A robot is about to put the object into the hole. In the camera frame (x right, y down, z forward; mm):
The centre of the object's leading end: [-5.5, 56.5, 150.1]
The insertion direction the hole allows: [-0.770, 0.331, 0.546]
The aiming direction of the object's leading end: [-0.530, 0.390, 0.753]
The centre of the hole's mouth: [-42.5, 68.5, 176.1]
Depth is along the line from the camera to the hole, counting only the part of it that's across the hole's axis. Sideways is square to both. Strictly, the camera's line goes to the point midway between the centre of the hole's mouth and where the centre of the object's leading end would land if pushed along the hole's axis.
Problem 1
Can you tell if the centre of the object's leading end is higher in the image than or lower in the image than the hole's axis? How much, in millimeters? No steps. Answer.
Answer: 3.5 mm lower
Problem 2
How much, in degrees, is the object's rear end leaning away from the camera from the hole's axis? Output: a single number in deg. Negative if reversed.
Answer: -19
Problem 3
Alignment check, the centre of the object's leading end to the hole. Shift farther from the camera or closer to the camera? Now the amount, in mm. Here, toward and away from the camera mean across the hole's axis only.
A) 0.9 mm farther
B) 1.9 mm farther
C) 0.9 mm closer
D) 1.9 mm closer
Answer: C
